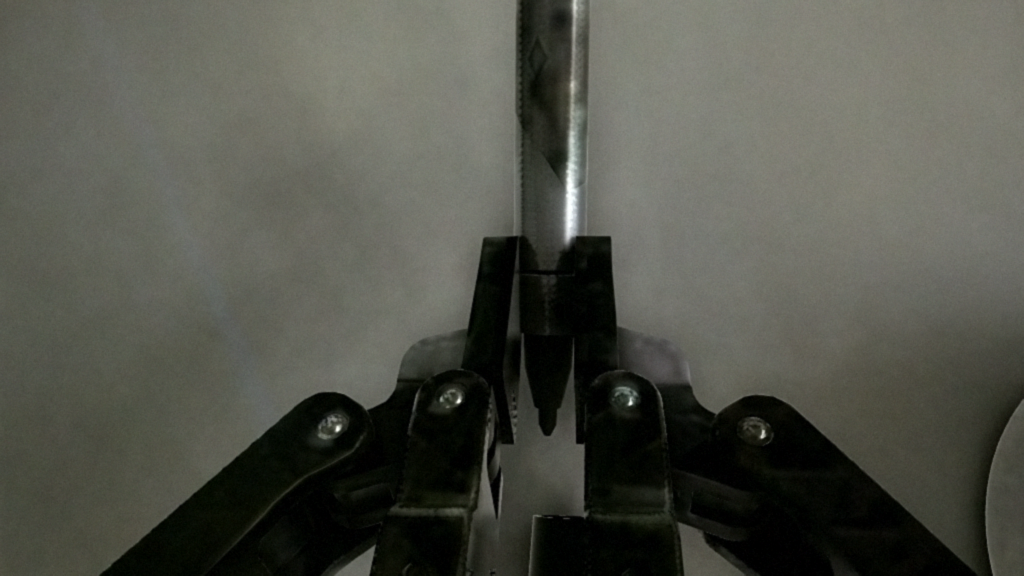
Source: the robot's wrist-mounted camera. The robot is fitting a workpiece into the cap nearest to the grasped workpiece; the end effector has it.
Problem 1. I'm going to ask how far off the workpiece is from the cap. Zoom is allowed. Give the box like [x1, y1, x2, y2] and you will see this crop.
[430, 286, 720, 576]
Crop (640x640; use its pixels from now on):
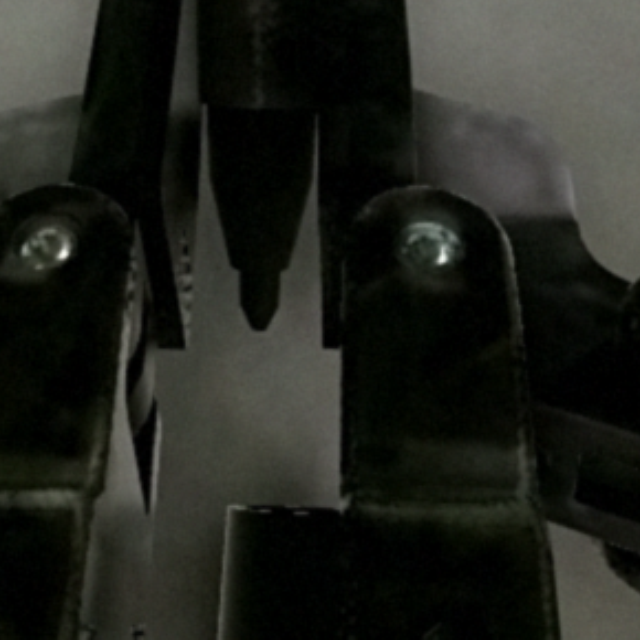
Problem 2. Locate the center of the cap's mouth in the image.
(309, 510)
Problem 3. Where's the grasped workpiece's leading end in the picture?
(259, 331)
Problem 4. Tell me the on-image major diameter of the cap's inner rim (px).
143
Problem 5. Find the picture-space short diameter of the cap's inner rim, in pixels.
5
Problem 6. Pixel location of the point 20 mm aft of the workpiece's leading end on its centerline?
(261, 133)
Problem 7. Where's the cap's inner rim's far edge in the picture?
(308, 507)
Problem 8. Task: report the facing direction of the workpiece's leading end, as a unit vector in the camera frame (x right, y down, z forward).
[-0.01, 0.99, 0.11]
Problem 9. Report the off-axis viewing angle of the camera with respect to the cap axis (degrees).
88.0
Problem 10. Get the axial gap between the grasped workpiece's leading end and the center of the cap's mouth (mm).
16.6
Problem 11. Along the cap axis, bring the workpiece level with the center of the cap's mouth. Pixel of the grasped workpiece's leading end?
(254, 507)
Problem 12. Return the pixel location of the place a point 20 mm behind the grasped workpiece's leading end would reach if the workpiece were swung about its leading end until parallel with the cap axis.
(264, 133)
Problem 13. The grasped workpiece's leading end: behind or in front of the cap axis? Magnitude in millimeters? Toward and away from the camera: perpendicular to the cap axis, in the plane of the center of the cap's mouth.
Unclear from this view: somewhere between 14.0 mm in front and 8.0 mm behind. A closer look or another angle would help.
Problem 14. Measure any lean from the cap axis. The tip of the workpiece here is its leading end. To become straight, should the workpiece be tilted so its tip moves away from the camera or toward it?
It should be tilted so its tip moves toward the camera.
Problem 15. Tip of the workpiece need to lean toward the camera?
Yes
